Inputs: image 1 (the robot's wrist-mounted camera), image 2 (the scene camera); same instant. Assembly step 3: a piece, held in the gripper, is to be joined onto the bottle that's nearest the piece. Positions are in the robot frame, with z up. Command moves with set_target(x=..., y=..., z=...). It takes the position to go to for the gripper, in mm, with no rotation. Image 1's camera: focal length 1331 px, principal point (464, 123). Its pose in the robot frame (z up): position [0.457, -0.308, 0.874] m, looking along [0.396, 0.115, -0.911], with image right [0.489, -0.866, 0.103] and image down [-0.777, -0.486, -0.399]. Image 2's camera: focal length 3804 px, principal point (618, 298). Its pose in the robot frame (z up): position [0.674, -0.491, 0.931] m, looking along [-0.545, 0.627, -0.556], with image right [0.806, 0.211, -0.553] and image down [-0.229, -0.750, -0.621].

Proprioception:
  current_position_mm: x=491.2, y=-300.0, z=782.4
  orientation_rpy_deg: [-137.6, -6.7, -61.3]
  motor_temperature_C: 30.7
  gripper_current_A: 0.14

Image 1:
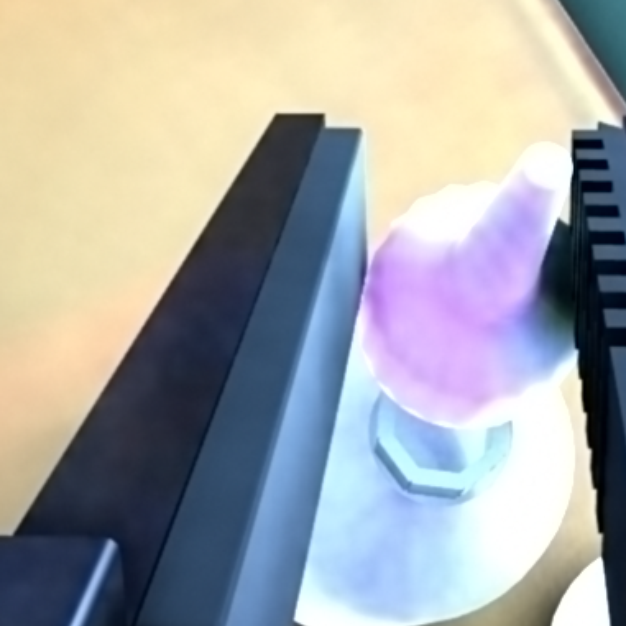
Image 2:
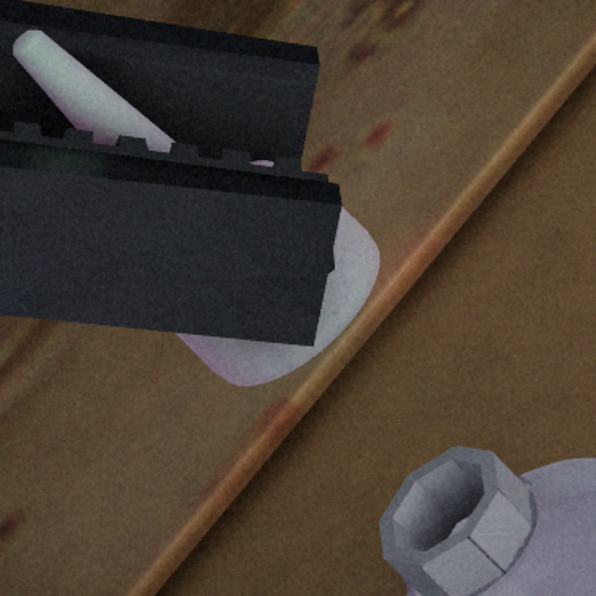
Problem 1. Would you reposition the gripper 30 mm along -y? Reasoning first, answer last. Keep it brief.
Now at x=491.2, y=-300.0, z=782.4
Move by x=0.0, y=-30.0, z=0.0
x: 491.2 + 0.0 = 491.2
y: -300.0 - 30.0 = -330.0
z: 782.4 + 0.0 = 782.4
So: set_target(x=491.2, y=-330.0, z=782.4)

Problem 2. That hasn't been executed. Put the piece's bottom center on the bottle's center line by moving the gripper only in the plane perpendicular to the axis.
set_target(x=488.8, y=-302.0, z=782.4)

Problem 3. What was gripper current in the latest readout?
0.14 A
